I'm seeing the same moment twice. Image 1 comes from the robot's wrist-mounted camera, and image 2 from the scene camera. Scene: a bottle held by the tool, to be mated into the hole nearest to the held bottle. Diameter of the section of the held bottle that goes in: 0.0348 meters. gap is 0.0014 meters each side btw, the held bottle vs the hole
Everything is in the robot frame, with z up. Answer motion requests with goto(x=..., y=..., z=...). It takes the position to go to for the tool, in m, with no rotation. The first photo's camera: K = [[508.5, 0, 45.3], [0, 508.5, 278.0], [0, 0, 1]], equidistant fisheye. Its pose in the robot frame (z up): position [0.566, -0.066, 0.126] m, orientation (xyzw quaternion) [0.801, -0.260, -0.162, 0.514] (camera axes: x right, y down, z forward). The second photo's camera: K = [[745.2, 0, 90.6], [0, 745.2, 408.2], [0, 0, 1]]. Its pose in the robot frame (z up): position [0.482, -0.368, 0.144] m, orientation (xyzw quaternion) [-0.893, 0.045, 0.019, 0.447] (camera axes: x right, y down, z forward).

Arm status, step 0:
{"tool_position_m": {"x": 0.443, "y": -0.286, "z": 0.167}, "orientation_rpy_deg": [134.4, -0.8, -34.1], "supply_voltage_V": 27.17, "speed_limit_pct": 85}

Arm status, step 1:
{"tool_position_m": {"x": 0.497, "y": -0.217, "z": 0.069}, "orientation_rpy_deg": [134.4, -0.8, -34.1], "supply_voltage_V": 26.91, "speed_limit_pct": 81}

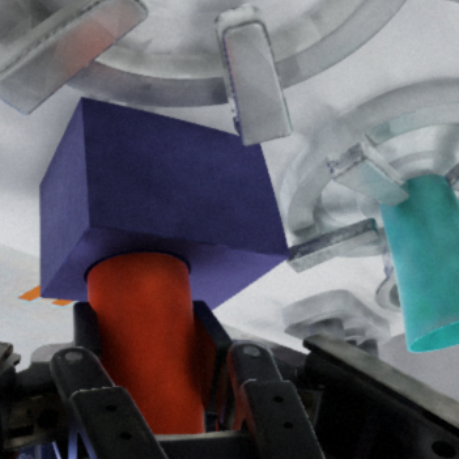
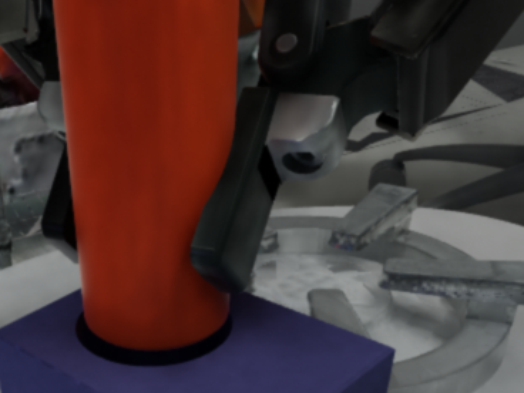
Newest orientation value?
[134.4, -0.8, -34.1]
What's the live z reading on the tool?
0.069 m
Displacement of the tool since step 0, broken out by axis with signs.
{"x": 0.054, "y": 0.069, "z": -0.098}
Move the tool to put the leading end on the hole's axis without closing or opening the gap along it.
goto(x=0.496, y=-0.219, z=0.069)
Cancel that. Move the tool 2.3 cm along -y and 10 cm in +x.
goto(x=0.597, y=-0.240, z=0.069)
